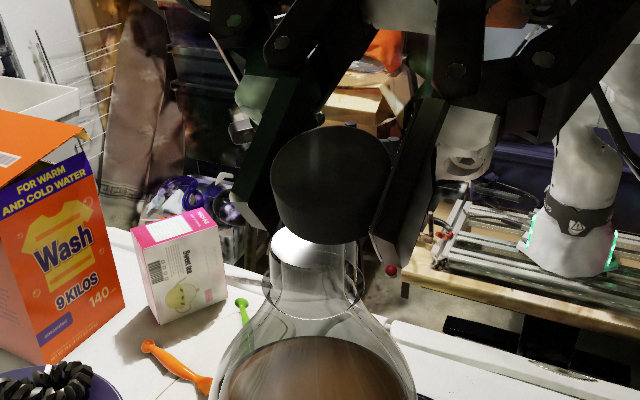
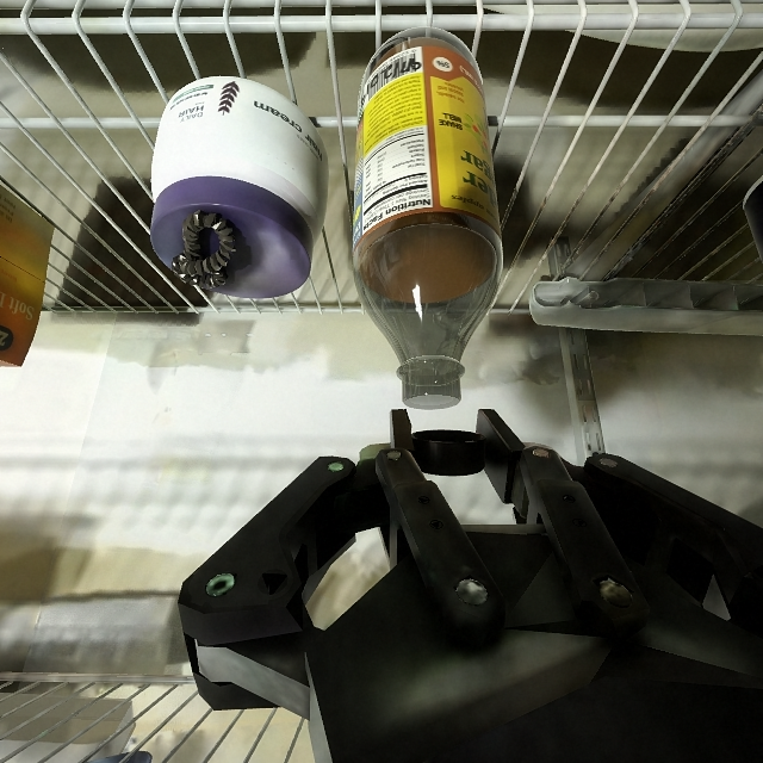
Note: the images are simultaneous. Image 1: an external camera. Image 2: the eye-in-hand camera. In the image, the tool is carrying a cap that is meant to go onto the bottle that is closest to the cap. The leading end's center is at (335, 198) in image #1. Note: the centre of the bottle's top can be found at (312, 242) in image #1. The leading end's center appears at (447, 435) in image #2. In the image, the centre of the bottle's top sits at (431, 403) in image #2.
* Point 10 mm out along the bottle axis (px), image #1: (312, 210)
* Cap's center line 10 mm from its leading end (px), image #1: (330, 171)
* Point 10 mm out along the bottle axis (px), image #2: (431, 426)
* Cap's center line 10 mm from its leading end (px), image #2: (446, 460)
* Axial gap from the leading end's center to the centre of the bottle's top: 14 mm
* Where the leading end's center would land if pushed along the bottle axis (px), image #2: (445, 402)
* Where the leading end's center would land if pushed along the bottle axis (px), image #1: (334, 243)
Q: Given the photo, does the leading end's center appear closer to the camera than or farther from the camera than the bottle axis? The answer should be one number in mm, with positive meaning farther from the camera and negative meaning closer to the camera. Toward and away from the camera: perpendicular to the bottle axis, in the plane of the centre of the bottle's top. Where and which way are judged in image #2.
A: -1
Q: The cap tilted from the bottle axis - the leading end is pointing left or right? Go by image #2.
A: Right
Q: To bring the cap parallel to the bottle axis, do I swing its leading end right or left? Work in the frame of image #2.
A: Left
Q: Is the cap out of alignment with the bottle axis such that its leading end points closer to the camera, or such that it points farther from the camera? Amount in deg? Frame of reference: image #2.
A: Closer, 21 deg
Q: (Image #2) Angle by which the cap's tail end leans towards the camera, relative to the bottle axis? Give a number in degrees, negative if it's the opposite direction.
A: -21
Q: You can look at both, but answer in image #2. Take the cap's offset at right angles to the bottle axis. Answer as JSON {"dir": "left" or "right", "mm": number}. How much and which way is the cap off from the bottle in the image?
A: {"dir": "right", "mm": 6}
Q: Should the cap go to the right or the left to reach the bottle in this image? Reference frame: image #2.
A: The left
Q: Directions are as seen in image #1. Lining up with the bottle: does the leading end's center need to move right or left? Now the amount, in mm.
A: Left, 6 mm
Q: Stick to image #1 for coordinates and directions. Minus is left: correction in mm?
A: -6 mm
